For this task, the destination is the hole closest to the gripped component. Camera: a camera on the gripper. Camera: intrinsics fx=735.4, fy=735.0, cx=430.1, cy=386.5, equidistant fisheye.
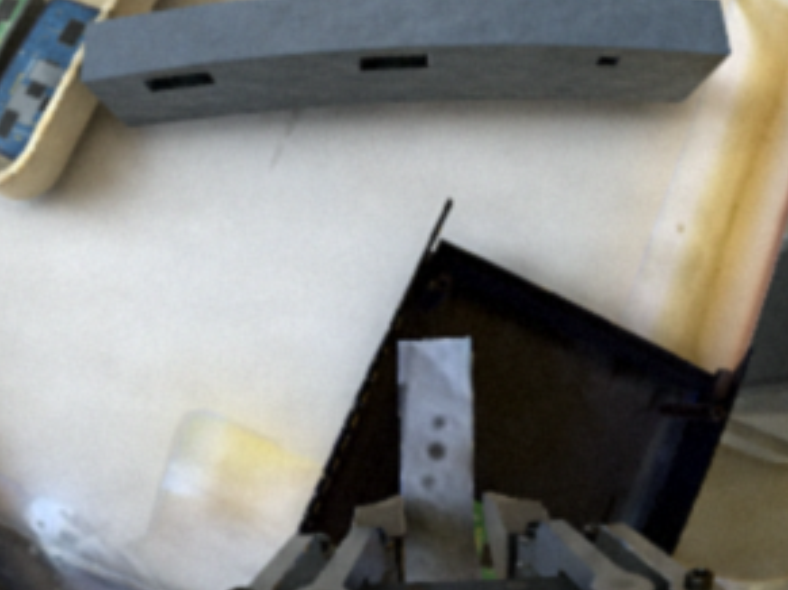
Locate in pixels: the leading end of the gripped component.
(435, 340)
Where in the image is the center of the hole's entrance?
(394, 62)
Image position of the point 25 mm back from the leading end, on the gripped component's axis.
(438, 418)
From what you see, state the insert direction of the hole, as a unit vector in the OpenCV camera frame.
[-0.06, -1.00, 0.01]
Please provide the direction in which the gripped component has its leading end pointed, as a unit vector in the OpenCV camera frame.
[-0.05, -0.99, 0.11]
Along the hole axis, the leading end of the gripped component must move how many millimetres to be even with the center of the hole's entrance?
100 mm
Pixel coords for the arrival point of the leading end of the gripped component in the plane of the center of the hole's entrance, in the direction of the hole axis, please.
(417, 53)
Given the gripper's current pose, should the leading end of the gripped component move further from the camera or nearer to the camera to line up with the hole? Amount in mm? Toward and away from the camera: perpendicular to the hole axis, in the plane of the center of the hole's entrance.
Can't tell exactly from this view: probably between 4 mm further and 14 mm further. I'd look again from closer, or from another side.
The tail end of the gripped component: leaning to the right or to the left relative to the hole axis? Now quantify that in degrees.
0.6° left
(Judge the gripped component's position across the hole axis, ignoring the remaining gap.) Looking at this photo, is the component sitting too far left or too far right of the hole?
It's sitting too far right.
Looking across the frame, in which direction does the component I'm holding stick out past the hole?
To the right.
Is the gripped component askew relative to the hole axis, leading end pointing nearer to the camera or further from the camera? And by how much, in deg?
5.8° further
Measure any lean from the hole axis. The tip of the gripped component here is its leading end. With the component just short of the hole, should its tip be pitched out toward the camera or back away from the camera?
Out toward the camera
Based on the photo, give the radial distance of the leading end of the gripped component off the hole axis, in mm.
10
